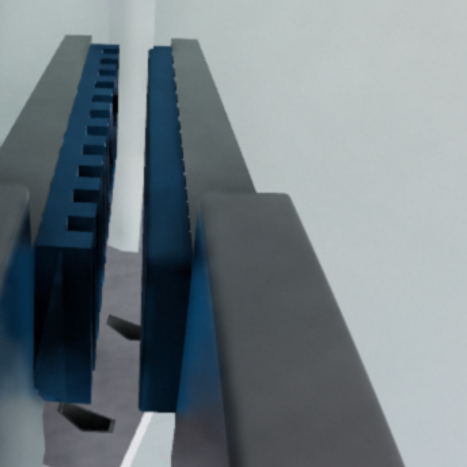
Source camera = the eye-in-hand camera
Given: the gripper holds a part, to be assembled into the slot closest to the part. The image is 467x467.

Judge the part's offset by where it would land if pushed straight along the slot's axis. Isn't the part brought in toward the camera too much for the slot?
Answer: No

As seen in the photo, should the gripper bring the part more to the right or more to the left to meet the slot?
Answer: It should bring it more to the right.

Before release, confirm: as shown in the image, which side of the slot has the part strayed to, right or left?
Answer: Left

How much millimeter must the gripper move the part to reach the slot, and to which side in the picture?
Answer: 4.4 mm to the right

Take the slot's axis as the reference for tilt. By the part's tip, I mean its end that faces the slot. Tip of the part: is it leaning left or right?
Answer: Right.

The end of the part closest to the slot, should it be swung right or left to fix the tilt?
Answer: It should be swung left.

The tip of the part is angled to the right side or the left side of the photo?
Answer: It is angled to the right side.

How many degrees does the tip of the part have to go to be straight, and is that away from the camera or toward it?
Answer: 4°, away from the camera

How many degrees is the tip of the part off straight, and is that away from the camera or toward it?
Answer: 4°, toward the camera
